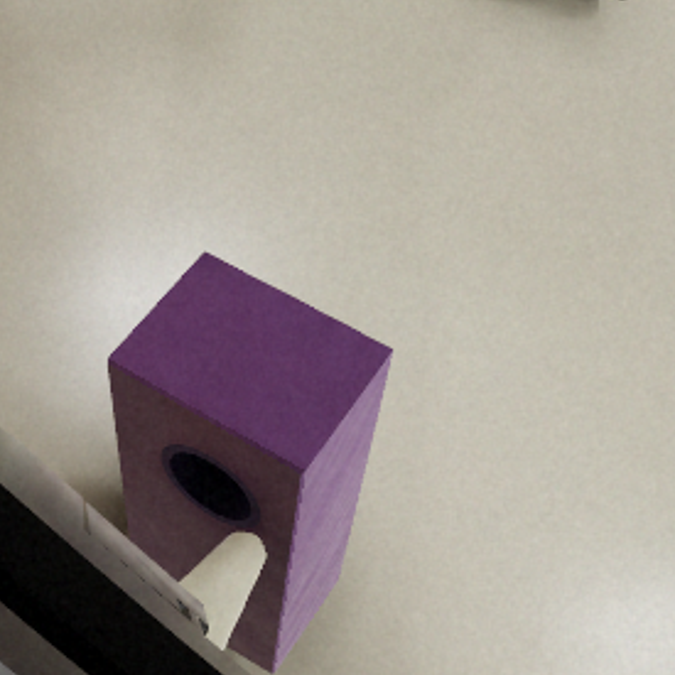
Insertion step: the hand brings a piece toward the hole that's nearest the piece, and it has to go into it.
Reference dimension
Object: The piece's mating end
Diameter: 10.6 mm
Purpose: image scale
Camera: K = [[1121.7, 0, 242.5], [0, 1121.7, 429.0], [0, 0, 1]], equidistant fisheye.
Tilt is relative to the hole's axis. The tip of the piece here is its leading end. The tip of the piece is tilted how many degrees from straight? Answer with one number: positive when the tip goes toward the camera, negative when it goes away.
-16.2°

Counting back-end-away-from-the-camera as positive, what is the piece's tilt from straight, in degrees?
-16.2 degrees

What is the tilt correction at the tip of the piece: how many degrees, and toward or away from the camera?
16.2° toward the camera

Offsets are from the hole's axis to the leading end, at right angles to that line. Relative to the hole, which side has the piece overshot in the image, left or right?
Right

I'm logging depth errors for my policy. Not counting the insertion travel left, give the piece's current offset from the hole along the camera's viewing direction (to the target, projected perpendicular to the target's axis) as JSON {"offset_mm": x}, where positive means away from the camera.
{"offset_mm": -3.5}

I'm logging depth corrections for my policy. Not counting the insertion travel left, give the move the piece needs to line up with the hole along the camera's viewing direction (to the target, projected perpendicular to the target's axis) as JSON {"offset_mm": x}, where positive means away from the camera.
{"offset_mm": 3.5}

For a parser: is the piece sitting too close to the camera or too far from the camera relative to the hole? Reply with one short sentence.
It is too close to the camera.
